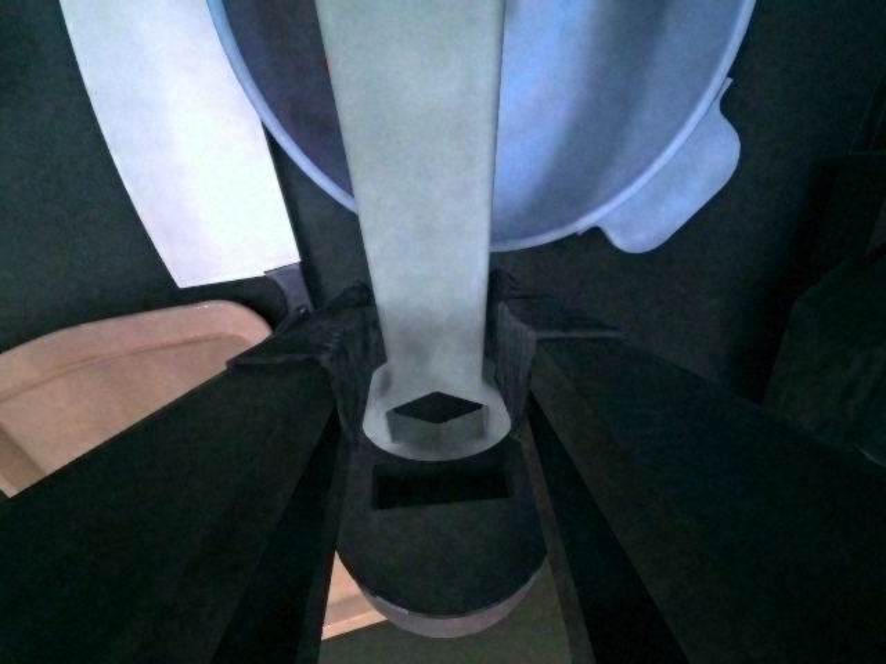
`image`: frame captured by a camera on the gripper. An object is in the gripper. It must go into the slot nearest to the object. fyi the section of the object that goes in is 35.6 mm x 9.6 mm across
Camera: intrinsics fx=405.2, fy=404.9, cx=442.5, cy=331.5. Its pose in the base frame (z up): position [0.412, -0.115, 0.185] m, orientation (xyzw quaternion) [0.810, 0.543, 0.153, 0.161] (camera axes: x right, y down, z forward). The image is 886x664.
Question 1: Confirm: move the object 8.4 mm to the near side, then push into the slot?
Not yet. Turn the object 2° counterclockwise, as seen from its back end. Then make that move, and slide it straight in.
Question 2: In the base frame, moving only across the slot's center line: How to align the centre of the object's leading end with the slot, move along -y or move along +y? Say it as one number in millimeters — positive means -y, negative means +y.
1.2
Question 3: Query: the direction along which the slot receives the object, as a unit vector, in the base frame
[0.89, -0.30, -0.34]
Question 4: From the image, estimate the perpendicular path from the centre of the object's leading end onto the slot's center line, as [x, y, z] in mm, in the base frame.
[2.6, -1.2, 7.9]
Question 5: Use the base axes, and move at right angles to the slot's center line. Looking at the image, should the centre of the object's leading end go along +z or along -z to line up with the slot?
+z
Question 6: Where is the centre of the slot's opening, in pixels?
(442, 480)
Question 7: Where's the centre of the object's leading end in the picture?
(440, 446)
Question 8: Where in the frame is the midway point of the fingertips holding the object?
(430, 292)
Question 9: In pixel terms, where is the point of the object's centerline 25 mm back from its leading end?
(437, 395)
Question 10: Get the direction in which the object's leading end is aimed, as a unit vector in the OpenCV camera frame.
[0.03, 0.70, 0.71]
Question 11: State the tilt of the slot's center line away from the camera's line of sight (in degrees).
25
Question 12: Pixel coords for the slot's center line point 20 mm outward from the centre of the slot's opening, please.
(440, 443)
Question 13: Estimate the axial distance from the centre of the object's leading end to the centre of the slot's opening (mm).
3.5
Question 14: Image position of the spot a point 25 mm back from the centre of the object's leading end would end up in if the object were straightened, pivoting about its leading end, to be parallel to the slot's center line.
(437, 394)
